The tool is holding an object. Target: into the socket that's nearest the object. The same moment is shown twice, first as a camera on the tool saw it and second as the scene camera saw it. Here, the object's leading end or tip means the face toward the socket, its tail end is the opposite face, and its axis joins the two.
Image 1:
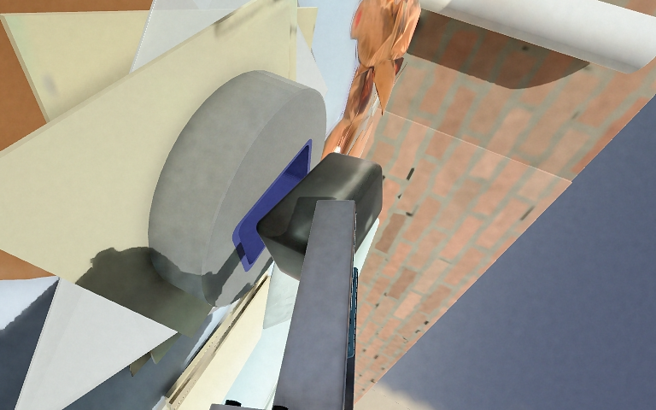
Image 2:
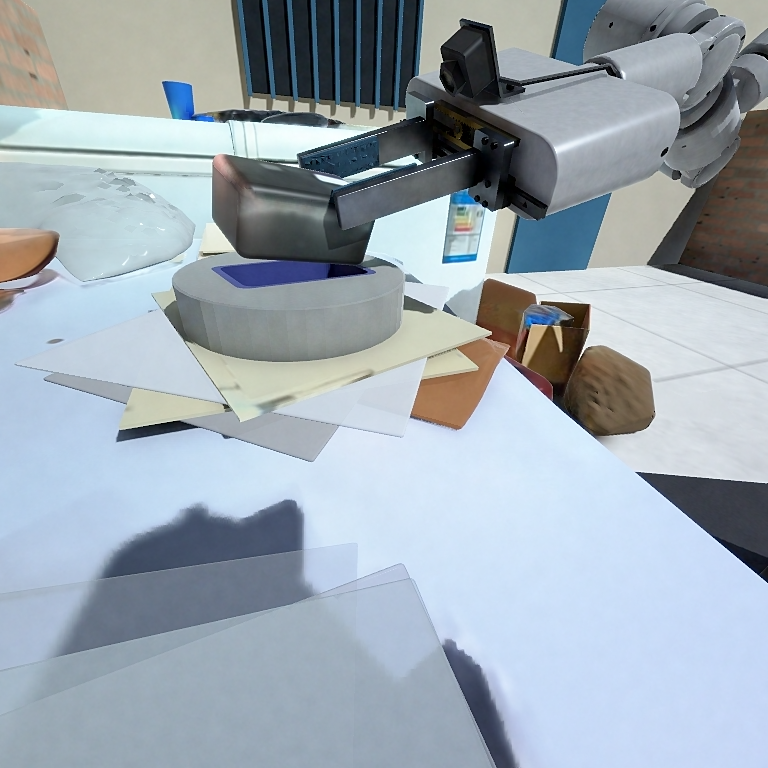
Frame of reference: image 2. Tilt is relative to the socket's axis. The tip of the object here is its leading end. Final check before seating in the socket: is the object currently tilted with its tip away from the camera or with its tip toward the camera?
It is tilted with its tip 13° away from the camera.
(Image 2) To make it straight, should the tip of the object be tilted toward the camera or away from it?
The tip should be tilted 13° toward the camera.
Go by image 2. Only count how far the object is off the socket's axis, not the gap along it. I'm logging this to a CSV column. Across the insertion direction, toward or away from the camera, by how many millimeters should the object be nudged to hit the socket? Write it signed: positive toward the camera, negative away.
-3.1
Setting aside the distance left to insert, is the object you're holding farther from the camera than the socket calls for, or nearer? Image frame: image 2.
Nearer
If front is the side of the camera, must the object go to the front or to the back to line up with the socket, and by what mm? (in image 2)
To the back, 3.1 mm.
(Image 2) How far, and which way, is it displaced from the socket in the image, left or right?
2.0 mm left
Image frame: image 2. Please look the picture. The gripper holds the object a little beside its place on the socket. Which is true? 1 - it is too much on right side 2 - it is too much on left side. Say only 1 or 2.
2
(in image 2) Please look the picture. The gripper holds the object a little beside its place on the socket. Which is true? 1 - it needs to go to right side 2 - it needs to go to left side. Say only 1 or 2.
1
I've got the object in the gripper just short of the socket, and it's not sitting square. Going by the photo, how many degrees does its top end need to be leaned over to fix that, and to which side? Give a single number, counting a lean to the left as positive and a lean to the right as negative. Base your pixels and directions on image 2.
13°
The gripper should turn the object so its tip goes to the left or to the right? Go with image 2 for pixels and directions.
So the tip goes to the right.
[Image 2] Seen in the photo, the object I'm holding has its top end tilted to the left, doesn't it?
No
